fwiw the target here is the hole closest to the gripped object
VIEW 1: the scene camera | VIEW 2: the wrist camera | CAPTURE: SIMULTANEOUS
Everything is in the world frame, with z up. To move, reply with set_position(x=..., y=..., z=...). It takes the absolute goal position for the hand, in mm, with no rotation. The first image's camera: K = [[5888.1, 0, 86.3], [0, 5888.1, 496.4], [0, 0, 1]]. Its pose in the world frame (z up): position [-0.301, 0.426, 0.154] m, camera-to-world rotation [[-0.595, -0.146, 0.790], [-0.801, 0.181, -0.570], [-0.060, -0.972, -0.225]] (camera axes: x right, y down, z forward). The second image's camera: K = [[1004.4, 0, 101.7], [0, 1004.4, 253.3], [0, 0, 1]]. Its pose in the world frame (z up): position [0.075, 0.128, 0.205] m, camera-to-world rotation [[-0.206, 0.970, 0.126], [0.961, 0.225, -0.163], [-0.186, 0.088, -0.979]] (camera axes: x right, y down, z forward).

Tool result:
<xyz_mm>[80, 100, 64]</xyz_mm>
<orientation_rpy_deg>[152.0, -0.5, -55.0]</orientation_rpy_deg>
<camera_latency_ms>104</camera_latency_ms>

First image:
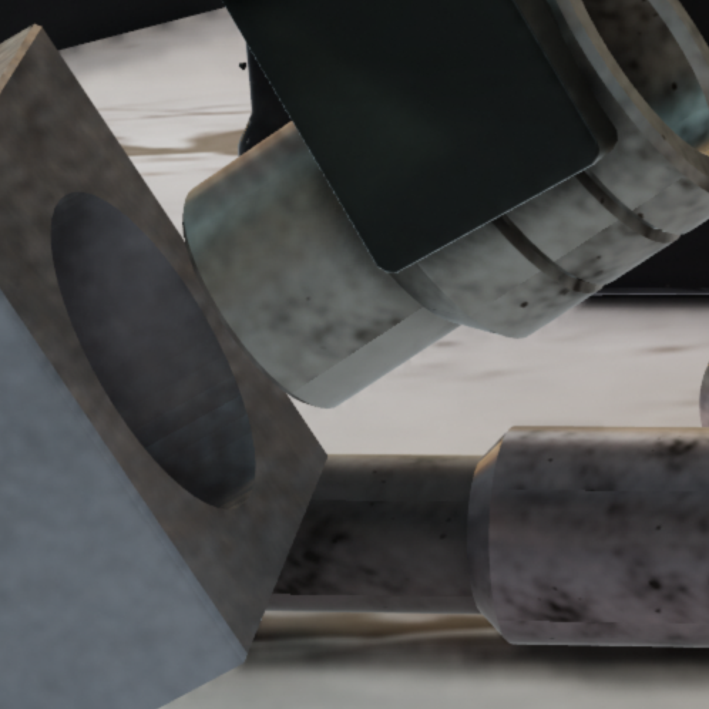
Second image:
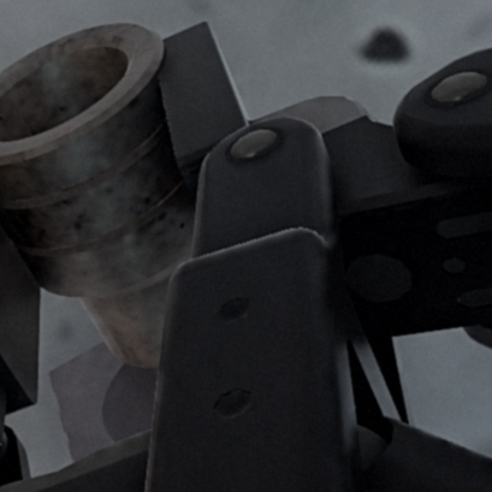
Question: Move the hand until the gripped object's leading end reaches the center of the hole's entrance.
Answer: set_position(x=90, y=104, z=59)
